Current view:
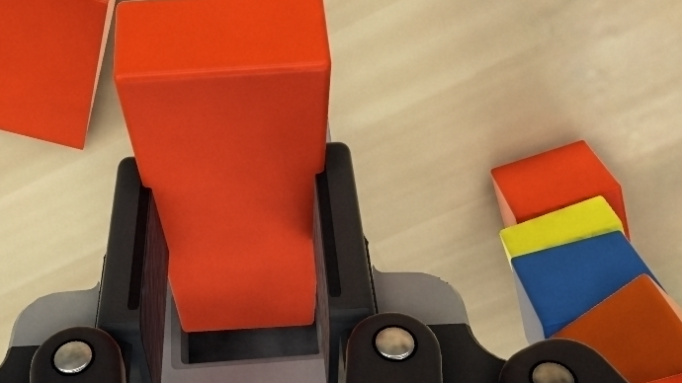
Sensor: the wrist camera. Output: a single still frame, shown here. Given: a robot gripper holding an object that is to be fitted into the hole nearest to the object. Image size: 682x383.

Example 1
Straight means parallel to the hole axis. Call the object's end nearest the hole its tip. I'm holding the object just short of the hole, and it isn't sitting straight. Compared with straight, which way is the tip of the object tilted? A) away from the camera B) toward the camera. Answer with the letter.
A
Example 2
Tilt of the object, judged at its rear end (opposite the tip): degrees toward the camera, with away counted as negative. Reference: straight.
3°
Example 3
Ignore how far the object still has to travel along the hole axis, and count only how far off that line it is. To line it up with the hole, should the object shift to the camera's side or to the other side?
the camera's side
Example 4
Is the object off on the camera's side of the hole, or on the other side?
the other side
